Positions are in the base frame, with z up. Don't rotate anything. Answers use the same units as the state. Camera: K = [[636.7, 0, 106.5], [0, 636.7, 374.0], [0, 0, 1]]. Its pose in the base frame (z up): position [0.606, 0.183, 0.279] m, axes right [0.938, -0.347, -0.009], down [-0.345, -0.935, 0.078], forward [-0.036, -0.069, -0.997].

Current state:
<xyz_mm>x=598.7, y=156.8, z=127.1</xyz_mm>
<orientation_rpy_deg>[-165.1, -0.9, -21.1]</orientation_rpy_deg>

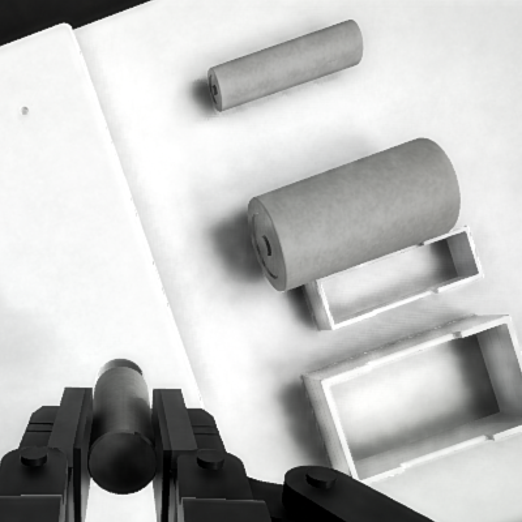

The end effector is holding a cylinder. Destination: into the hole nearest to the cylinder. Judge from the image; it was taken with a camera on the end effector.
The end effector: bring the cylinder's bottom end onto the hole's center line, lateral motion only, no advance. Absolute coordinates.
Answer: x=598.7, y=156.6, z=127.1
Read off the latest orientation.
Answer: [-165.1, -0.9, -21.1]
